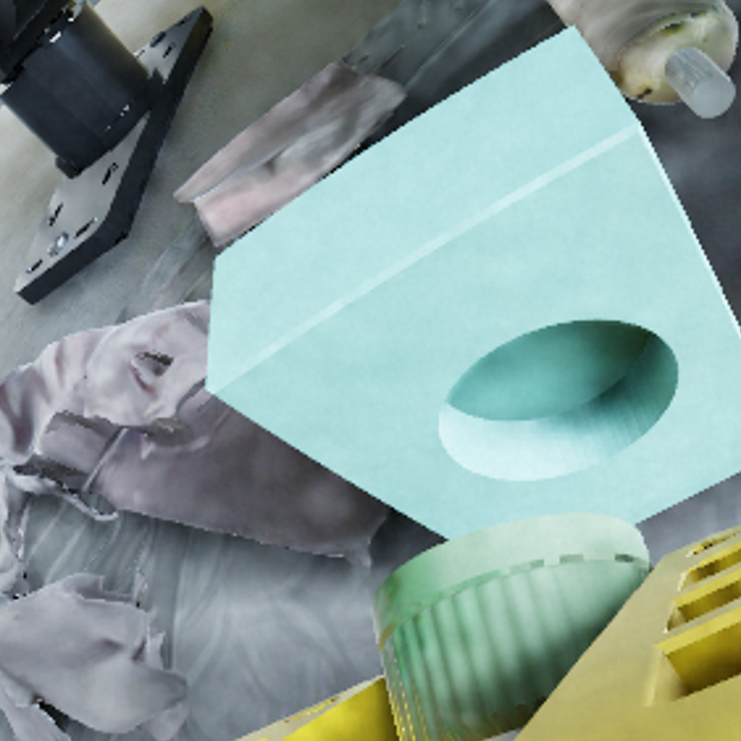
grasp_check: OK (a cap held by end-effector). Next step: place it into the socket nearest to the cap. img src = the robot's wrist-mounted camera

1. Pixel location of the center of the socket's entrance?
(561, 408)
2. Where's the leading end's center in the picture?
(509, 585)
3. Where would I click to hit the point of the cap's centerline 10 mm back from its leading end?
(537, 676)
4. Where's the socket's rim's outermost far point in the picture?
(575, 471)
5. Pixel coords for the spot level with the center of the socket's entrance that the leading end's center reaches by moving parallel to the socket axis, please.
(466, 418)
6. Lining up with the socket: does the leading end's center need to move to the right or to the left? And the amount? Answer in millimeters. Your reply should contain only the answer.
11.3 mm right
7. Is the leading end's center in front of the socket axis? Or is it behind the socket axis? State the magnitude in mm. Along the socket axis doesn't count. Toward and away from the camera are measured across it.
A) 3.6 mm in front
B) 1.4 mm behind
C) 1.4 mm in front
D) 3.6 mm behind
A
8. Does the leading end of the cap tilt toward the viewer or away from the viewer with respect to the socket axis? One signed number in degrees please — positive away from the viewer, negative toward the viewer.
-2.5
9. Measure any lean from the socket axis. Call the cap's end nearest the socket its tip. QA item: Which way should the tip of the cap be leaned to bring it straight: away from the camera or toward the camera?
The tip should be leaned 2.5° away from the camera.
